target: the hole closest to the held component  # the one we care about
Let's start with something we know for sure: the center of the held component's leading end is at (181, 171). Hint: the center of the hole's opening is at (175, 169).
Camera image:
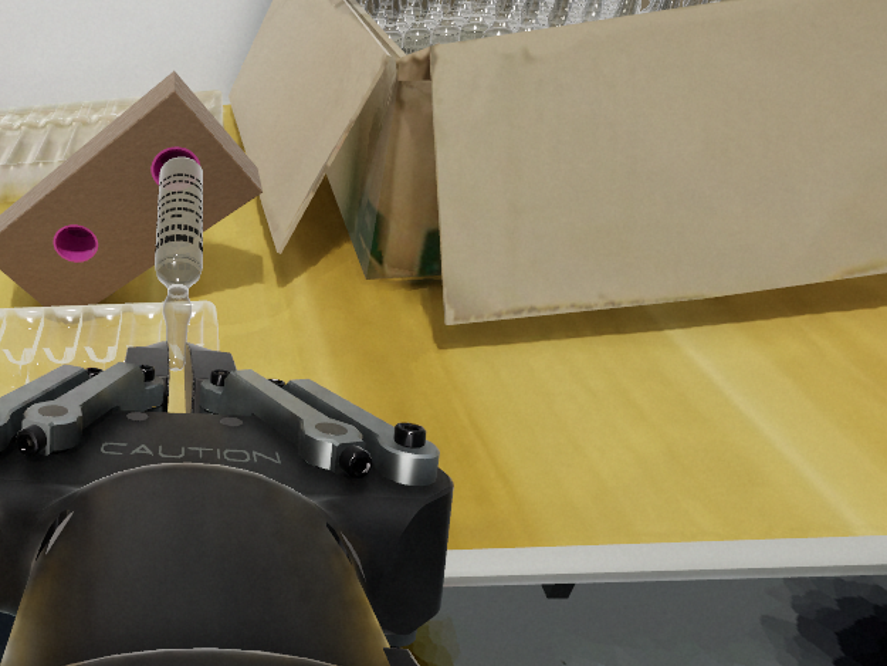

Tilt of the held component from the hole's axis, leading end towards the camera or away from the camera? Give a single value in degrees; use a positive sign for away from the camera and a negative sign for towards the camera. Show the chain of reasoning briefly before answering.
If it were straight, the held component would be seen about 28° from end-on
It's seen about 45° from end-on
Its tail end leans 45 - 28 = 17° away from the camera, so its leading end points towards the camera
=> -17
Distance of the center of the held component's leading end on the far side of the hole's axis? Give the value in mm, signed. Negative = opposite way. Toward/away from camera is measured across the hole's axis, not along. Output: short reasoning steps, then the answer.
Leading end at (181, 171), hole at (175, 169)
Gap along the axis ≈ 4.9 mm
Pushed straight in, it lands at (181, 165)
Its miss has a component of 3.8 px towards the camera
Scale that way ≈ 2.11 px/mm
Offset = 3.8 / 2.11 = 1.8 mm
=> -1.8
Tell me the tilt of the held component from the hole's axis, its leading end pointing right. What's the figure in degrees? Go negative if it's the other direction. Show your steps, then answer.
Leading end at (181, 171)
50 mm back along its center line: (178, 266)
If it were straight, that would be at (182, 237)
The difference has a component of 3.8 px left
At about 2.75 px/mm, that's 3.8 / 2.75 = 1.4 mm
Its tail end leans asin(1.4 / 50) = 2° that way, so its leading end points right
=> 2
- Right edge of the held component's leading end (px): (202, 171)
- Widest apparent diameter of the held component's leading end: 42 px
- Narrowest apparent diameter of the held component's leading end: 30 px
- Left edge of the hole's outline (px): (153, 170)
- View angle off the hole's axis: 28 degrees
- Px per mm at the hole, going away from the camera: 2.1
